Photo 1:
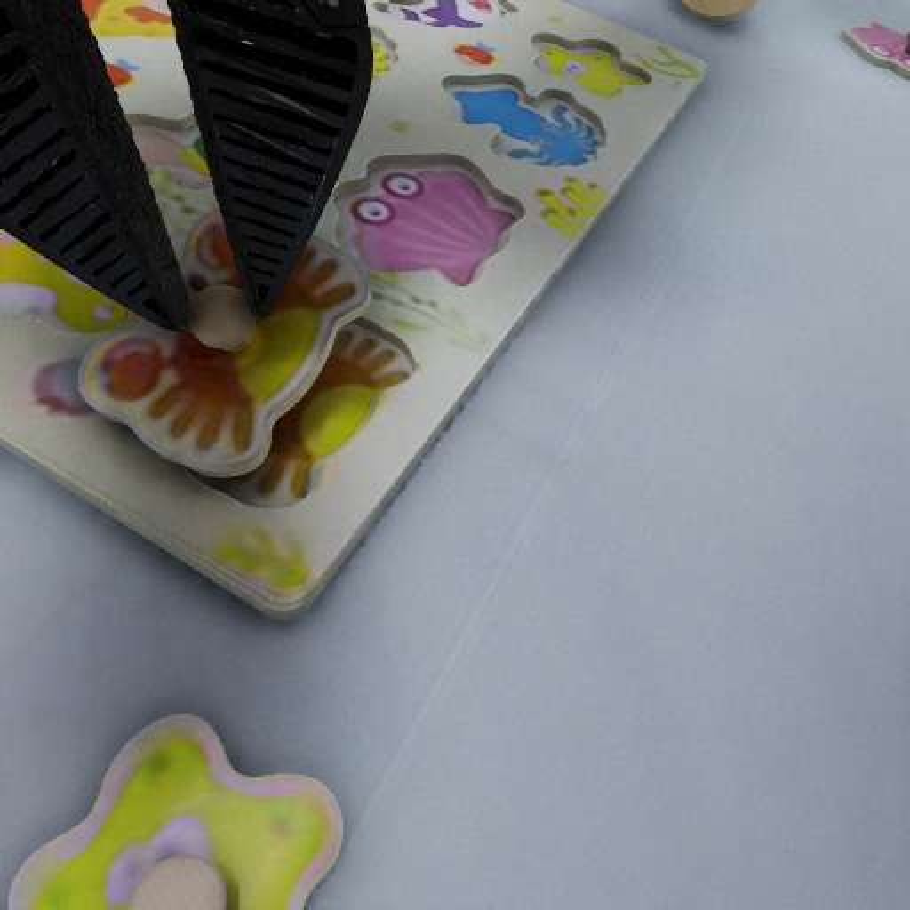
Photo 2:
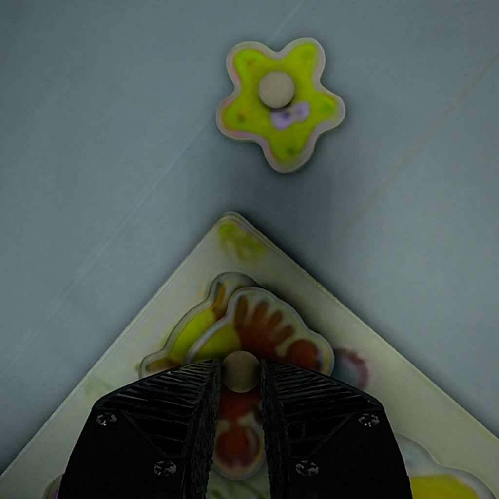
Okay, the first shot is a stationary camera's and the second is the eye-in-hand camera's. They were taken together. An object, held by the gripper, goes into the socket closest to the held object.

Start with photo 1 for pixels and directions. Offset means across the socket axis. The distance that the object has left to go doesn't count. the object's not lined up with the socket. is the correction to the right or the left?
to the right

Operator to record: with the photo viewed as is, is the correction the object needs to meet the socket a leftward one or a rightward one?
Rightward

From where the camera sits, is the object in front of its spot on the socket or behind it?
behind

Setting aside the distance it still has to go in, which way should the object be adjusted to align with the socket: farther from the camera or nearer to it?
Nearer

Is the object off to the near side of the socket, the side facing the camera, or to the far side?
far

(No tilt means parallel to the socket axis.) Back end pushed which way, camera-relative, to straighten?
Away from the camera.

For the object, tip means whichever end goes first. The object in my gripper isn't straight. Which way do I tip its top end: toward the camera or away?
Away from the camera.

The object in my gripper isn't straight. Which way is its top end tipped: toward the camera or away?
Toward the camera.

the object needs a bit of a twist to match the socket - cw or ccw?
cw

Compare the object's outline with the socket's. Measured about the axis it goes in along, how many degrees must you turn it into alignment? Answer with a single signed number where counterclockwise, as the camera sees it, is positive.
-4 degrees

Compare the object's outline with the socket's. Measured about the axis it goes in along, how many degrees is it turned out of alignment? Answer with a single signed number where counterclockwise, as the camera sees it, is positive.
+4 degrees

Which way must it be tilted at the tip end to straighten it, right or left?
left

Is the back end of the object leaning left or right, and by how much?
Left, 10°
